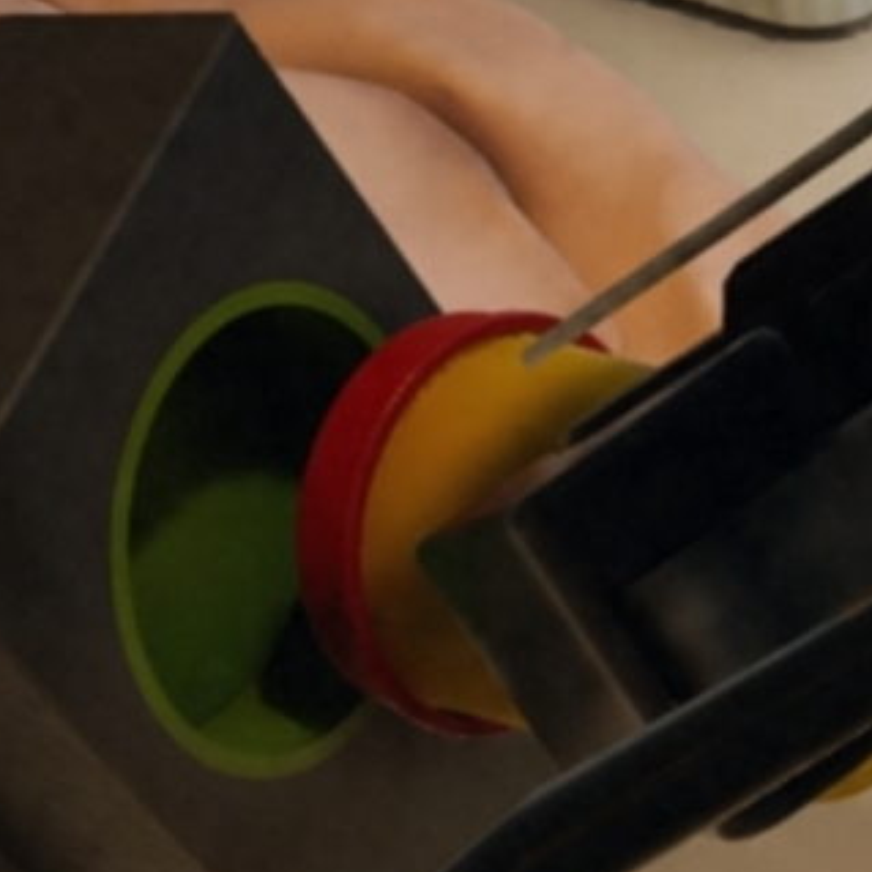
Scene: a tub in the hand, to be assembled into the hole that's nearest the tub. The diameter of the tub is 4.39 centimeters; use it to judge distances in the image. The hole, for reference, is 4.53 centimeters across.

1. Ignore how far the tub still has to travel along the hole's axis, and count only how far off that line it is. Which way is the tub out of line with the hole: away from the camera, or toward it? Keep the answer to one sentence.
It is out of line away from the camera.

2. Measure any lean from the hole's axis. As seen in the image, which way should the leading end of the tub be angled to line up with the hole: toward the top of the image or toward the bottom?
bottom

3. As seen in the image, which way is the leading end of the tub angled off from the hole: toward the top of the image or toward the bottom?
top

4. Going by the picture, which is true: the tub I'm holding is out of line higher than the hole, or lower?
higher

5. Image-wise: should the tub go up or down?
Down

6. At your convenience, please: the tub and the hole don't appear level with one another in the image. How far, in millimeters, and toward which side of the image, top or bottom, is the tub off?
Toward the top, 3.7 mm

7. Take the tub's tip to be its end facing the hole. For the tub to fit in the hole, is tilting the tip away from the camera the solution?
No

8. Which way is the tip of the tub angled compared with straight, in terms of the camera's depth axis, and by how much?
Away from the camera, 8°
